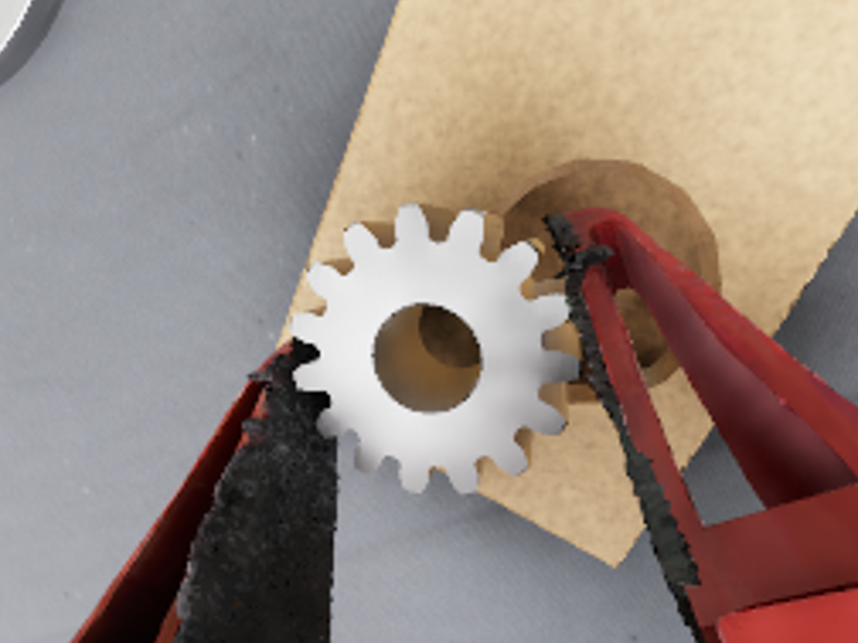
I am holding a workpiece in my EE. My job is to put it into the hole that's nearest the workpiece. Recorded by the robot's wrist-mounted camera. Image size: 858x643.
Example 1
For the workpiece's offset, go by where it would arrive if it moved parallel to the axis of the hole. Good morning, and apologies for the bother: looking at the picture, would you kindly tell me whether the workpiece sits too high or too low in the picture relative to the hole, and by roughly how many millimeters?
Too low, by 7.4 mm
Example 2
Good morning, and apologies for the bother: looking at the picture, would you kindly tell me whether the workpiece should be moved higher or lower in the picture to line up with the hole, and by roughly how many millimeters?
Higher, by 7.4 mm
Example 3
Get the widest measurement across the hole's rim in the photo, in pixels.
257 px
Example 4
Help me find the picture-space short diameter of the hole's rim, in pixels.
242 px
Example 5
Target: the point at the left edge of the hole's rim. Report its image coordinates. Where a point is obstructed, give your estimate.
(465, 284)
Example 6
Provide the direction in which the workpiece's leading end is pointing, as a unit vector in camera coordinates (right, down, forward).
[0.22, -0.23, 0.95]
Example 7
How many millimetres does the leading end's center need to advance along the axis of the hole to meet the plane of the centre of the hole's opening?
Hard to tell when looking along the axis: probably 2 to 13 mm. A look from the side would help.
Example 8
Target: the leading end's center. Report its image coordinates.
(459, 327)
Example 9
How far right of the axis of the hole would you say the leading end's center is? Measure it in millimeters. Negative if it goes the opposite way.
-22.4
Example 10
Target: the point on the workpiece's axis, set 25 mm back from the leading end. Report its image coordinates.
(426, 359)
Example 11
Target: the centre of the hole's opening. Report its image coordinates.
(585, 286)
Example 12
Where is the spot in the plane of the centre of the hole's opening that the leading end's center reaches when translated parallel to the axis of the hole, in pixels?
(467, 322)
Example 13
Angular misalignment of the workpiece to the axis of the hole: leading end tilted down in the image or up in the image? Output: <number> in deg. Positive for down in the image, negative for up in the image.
-2
